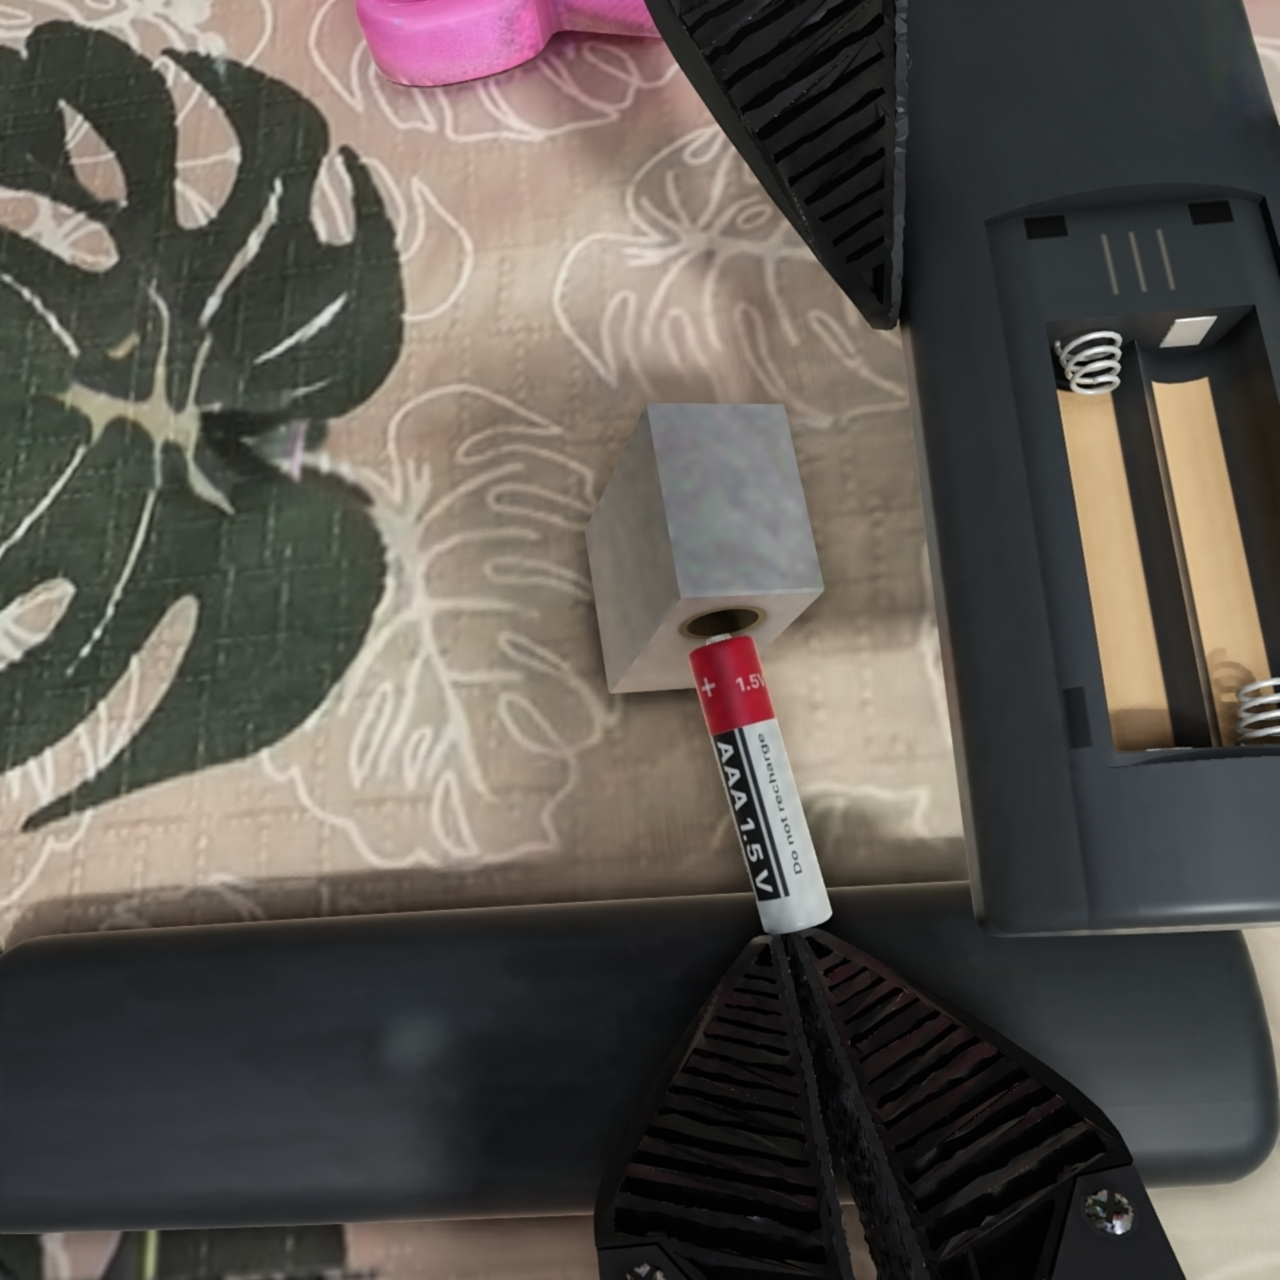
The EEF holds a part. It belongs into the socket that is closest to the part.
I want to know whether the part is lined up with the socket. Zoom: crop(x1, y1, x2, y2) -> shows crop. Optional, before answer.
crop(490, 520, 890, 920)
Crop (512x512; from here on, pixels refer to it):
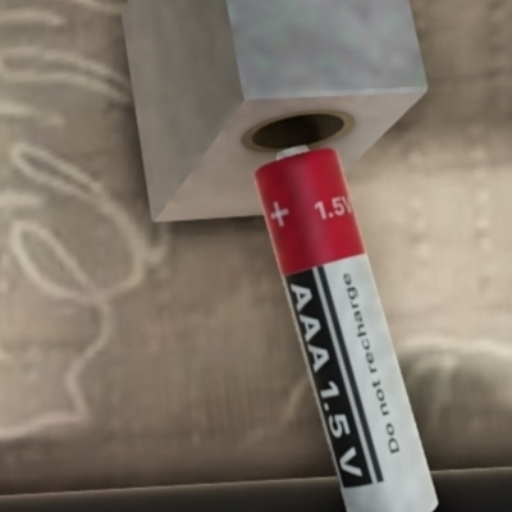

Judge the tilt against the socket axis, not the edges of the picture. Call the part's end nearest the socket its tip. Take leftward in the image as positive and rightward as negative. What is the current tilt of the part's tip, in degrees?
5.3°

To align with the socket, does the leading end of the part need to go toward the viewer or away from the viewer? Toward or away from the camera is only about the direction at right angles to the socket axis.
away

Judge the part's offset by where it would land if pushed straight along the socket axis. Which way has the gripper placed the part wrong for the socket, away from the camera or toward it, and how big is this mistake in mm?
Toward the camera, 3.6 mm.

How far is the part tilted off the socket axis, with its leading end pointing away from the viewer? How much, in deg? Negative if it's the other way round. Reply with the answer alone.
-12.9

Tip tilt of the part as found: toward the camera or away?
As found, the tip is tilted 12.9° toward the camera.

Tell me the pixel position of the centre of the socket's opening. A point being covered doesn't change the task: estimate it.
(297, 131)

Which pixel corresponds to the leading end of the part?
(291, 149)

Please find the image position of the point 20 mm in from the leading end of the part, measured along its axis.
(337, 313)

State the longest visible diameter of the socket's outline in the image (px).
94

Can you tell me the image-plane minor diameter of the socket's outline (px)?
31

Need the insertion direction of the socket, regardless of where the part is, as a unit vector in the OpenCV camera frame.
[-0.15, -0.93, 0.33]

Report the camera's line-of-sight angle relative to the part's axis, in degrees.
84.4

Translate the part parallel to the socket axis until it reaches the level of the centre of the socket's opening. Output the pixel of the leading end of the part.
(286, 123)
